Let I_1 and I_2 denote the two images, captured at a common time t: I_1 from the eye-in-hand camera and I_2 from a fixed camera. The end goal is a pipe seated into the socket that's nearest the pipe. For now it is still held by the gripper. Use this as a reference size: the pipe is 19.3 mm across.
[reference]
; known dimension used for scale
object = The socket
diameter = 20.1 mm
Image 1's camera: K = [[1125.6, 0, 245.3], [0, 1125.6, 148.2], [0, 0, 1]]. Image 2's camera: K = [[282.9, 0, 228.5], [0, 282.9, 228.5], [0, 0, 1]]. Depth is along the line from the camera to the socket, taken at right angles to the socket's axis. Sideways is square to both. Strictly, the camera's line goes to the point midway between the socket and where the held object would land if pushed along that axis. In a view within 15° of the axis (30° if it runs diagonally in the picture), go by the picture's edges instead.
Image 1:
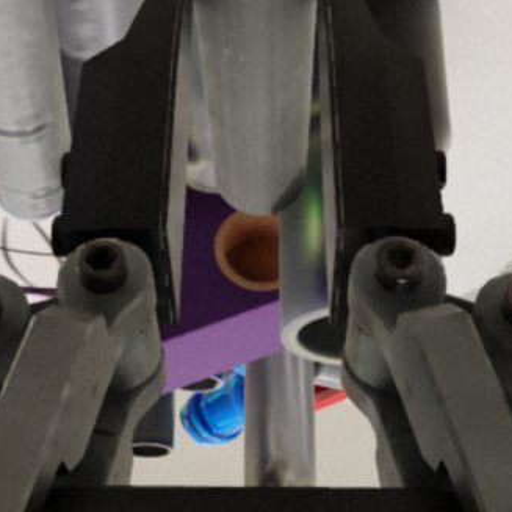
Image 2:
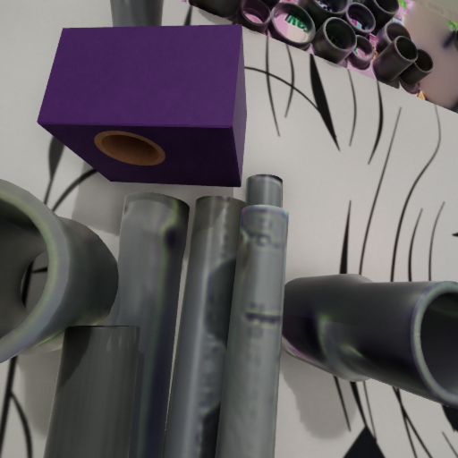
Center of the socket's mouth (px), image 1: [261, 247]
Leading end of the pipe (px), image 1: [260, 174]
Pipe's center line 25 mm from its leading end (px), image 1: [258, 120]
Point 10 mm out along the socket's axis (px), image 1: [263, 230]
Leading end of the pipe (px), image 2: [104, 326]
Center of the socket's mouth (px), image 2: [131, 150]
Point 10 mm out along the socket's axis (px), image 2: [126, 175]
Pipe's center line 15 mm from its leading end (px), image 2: [96, 386]
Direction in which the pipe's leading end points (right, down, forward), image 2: [0.00, -0.95, 0.31]
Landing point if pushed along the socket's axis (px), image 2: [139, 135]
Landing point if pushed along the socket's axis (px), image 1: [249, 289]

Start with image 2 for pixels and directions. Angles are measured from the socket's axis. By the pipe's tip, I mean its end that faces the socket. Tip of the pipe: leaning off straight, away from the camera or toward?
Away

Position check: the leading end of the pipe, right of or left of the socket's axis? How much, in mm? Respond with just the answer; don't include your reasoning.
1.7 mm right

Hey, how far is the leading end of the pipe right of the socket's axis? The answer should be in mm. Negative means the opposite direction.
1.7

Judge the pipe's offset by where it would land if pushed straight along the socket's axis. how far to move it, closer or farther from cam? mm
farther, 12.2 mm

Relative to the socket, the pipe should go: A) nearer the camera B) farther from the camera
B

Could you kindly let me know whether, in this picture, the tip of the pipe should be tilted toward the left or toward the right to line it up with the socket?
The tip should be tilted toward the right.

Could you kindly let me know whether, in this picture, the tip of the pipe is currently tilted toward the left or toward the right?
The tip is tilted toward the left.

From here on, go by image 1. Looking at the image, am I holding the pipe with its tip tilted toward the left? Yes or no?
No

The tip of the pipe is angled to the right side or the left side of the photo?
It is angled to the right side.
